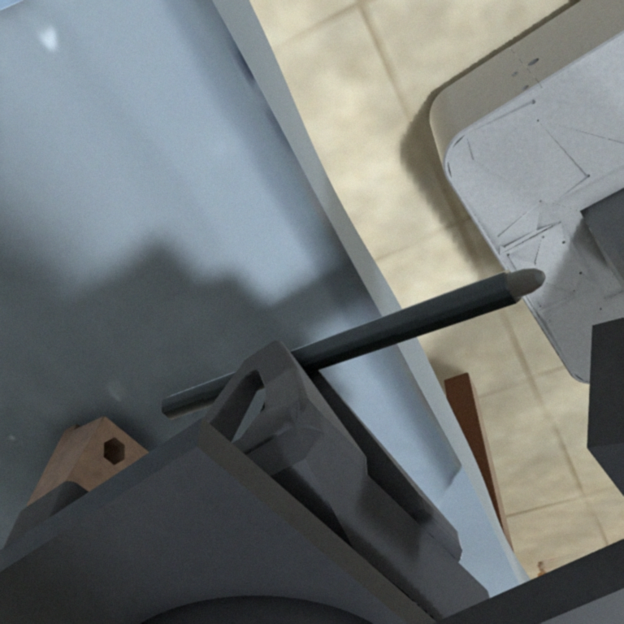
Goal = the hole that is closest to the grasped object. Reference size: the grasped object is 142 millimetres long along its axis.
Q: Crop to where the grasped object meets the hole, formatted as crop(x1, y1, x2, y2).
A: crop(0, 270, 250, 520)
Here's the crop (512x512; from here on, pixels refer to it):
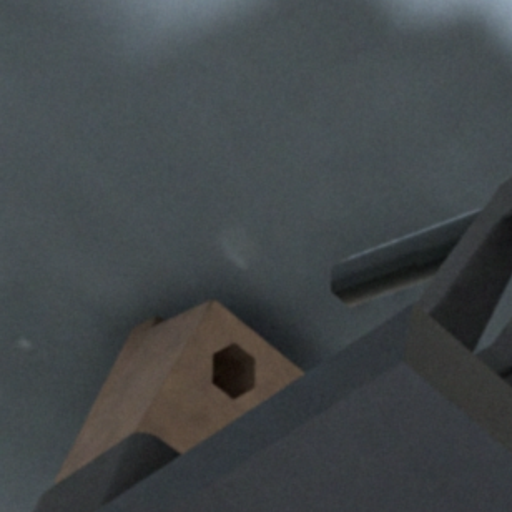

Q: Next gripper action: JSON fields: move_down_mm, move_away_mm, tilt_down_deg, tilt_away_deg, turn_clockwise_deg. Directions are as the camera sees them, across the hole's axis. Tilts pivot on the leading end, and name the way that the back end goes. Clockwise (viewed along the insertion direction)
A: {"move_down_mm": 6.8, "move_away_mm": 3.4, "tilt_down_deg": -3, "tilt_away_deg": 4, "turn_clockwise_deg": 0}
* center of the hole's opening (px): (234, 370)
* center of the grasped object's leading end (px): (347, 282)
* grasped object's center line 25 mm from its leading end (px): (438, 250)
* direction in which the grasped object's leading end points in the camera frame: [-0.74, 0.30, 0.61]
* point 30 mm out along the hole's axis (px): (331, 330)
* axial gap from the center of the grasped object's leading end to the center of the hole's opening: 42.4 mm
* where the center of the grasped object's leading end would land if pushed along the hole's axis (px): (207, 344)
